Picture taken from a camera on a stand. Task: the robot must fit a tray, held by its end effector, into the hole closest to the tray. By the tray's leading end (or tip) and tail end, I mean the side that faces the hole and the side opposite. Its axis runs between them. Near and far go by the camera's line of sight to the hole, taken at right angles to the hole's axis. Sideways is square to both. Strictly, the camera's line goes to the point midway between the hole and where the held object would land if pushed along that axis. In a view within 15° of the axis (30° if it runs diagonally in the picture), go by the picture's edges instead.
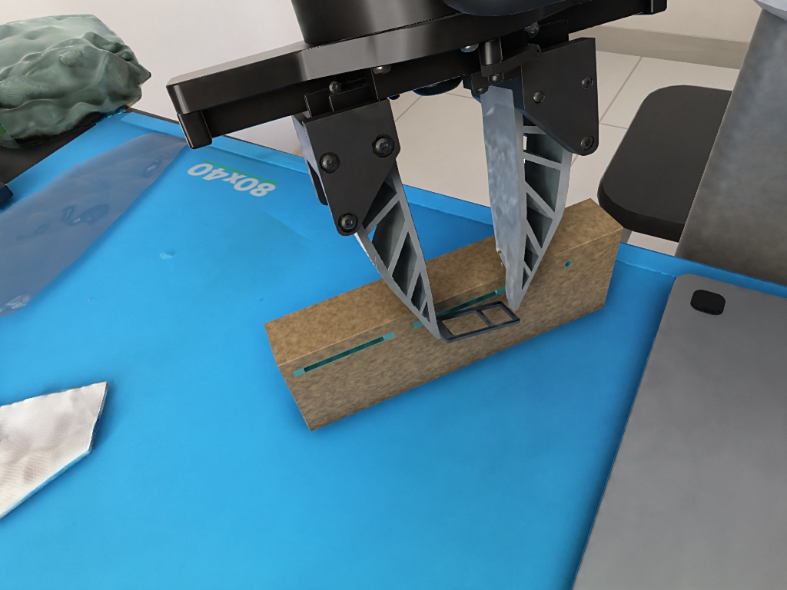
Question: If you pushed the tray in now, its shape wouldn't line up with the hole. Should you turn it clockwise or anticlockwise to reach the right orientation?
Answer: Turn it anticlockwise.
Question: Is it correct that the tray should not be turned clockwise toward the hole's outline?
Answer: Yes
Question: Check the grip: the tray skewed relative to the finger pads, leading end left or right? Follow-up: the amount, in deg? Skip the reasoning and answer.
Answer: 2 degrees left
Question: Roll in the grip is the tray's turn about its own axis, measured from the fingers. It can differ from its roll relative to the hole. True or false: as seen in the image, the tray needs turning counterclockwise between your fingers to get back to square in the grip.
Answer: True
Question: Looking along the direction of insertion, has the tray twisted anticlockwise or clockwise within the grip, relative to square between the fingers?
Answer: clockwise
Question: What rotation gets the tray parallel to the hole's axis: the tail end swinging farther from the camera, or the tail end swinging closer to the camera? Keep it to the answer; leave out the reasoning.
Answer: Farther
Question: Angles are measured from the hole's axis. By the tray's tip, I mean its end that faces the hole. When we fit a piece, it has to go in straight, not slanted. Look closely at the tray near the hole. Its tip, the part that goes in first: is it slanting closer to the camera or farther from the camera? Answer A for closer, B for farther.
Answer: B
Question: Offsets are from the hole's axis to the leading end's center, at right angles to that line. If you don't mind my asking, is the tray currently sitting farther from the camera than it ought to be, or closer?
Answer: closer
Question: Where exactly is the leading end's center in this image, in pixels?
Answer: (465, 310)
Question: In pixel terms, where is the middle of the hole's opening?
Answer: (460, 307)
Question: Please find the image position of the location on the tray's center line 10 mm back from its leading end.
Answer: (477, 325)
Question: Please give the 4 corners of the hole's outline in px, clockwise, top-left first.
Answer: (422, 320), (497, 290), (497, 294), (423, 324)
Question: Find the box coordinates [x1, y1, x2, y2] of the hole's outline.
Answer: [422, 290, 497, 324]
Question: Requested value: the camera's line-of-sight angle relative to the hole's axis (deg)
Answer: 54
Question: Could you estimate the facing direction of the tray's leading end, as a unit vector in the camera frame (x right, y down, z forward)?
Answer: [-0.35, -0.54, 0.77]
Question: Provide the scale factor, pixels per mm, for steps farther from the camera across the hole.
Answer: 1.5
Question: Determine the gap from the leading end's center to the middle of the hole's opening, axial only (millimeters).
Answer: 4.4
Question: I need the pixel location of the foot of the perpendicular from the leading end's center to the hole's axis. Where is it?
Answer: (465, 314)
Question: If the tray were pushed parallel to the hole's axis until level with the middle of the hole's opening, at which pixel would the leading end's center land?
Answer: (460, 302)
